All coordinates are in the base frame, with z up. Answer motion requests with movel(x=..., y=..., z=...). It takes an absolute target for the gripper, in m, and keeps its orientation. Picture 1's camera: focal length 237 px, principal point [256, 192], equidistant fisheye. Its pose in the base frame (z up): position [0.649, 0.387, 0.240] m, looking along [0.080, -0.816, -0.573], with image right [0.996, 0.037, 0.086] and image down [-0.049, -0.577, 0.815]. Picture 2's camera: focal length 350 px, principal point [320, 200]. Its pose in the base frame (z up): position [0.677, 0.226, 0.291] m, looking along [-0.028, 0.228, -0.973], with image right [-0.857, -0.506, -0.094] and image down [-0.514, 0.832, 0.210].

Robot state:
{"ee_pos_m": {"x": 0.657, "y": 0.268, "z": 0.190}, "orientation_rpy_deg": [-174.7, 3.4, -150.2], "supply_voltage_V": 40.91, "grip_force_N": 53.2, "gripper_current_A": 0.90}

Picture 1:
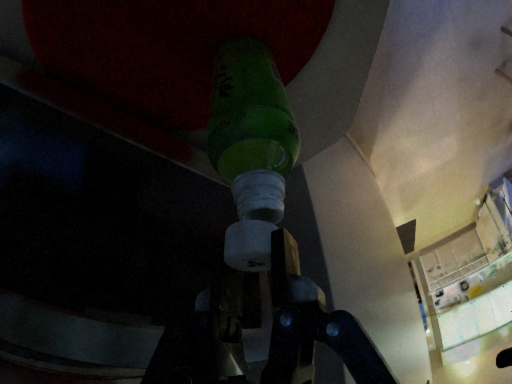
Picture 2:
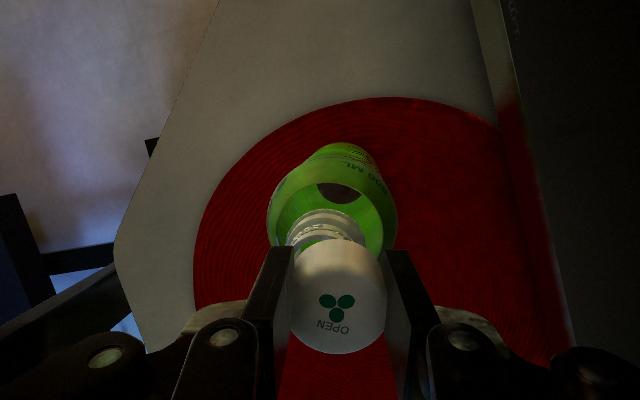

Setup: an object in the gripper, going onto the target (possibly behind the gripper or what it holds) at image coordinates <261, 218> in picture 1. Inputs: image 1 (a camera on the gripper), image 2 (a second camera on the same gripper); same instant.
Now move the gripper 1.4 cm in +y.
movel(x=0.657, y=0.282, z=0.190)
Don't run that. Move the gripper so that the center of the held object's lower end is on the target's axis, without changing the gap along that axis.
movel(x=0.662, y=0.271, z=0.190)
